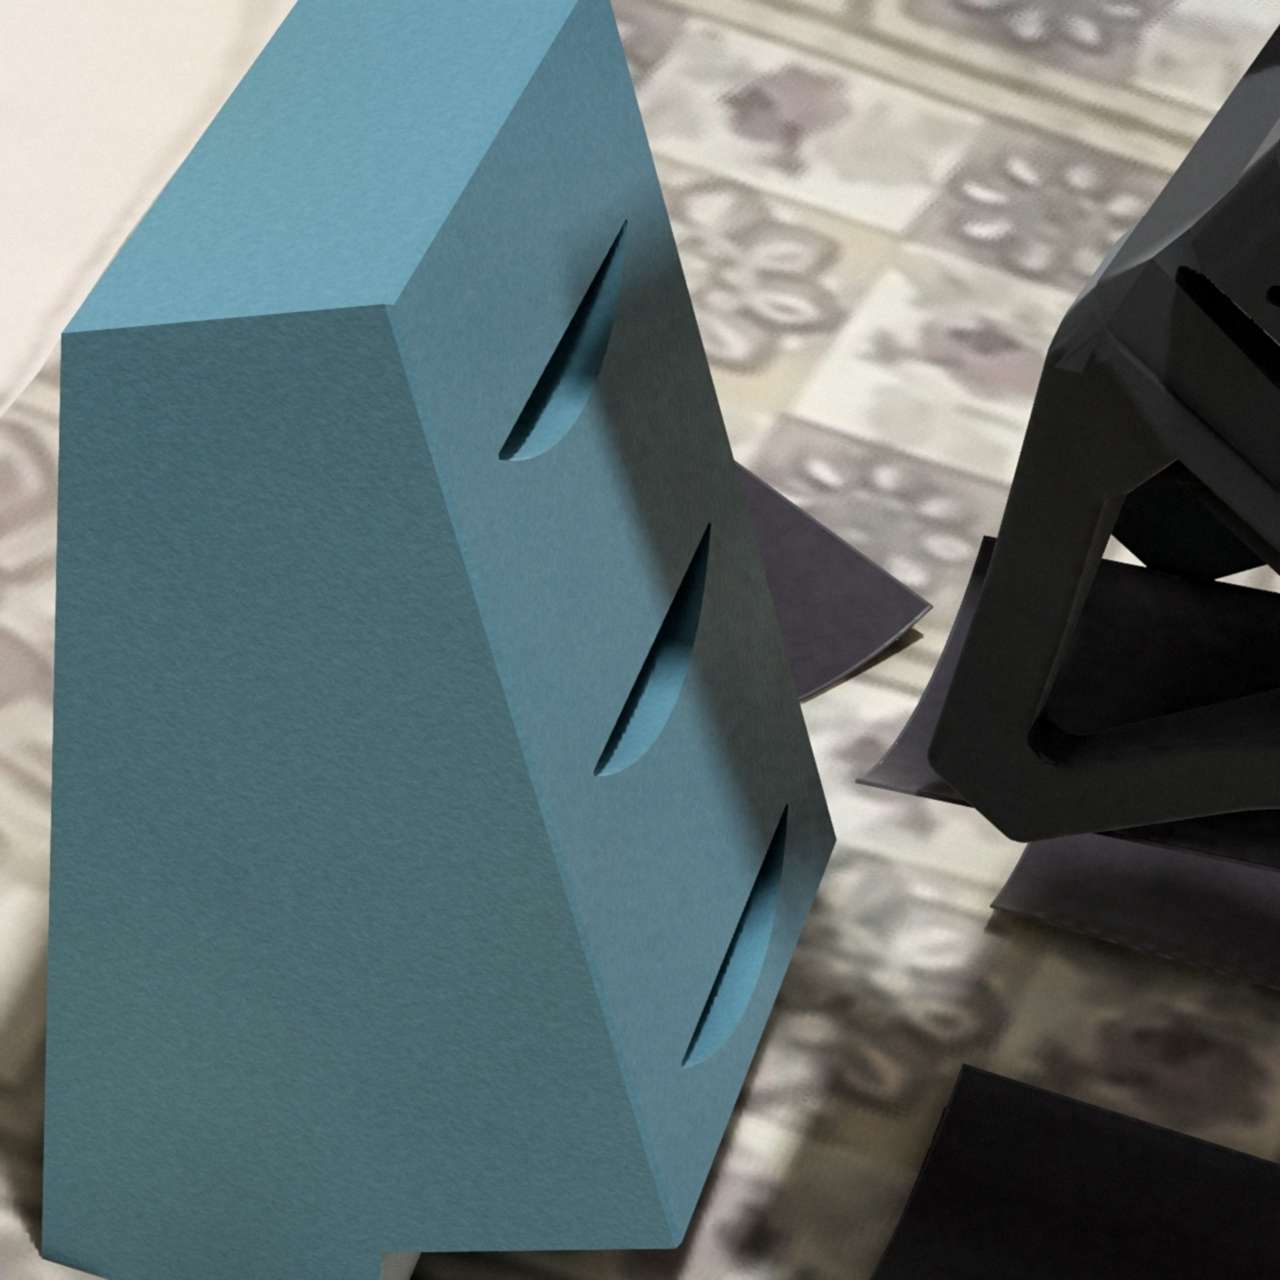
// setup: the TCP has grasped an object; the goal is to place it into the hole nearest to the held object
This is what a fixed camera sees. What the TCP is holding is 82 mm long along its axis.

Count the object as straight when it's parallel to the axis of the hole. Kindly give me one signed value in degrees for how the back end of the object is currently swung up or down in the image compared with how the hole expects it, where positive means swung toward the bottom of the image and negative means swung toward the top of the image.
+14.5°
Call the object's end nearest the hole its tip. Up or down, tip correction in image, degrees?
Down 14.5°
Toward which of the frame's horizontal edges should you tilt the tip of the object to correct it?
Toward the bottom edge
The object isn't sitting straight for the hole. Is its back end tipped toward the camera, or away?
Away
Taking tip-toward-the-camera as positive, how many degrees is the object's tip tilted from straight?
3.9 degrees
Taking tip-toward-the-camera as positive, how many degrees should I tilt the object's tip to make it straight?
-3.9 degrees
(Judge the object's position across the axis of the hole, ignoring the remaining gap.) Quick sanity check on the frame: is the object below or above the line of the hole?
Below
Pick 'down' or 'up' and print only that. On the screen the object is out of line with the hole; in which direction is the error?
down
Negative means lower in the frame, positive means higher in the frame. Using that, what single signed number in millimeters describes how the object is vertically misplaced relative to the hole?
-2.0 mm
